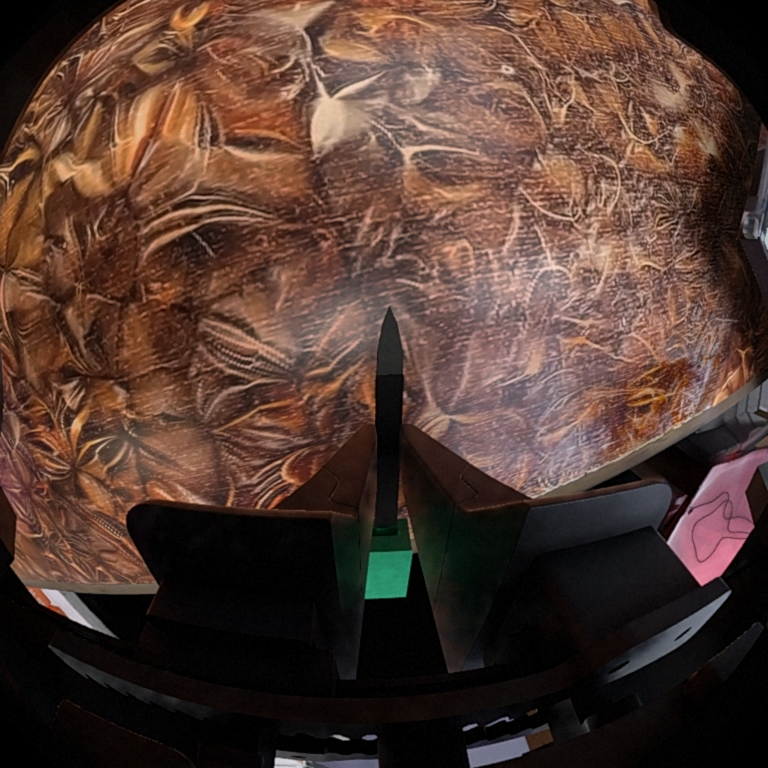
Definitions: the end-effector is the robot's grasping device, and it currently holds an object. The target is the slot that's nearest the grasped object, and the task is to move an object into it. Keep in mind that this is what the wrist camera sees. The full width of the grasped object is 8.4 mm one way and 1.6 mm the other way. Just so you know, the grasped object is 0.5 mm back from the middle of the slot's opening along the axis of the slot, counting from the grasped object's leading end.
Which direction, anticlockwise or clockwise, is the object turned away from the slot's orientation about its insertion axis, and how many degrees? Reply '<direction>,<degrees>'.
anticlockwise,9
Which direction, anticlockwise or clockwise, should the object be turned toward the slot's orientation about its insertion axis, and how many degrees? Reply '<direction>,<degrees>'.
clockwise,9
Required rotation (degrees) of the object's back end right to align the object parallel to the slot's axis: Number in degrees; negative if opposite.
0
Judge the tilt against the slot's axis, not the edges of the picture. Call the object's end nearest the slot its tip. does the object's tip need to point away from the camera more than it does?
yes
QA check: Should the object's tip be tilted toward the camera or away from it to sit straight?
The tip should be tilted 8° away from the camera.
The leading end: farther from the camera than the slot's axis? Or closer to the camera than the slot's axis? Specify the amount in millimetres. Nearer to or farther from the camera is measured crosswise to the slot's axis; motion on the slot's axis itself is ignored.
2.6 mm farther
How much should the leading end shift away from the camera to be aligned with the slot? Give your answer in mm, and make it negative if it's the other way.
-2.6
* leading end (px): (385, 525)
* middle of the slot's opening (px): (385, 532)
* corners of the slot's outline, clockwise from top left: (370, 528), (398, 527), (399, 535), (371, 536)
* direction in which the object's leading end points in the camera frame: [-0.02, 0.93, 0.36]
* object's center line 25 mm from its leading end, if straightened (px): (387, 479)
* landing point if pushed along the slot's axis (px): (385, 526)
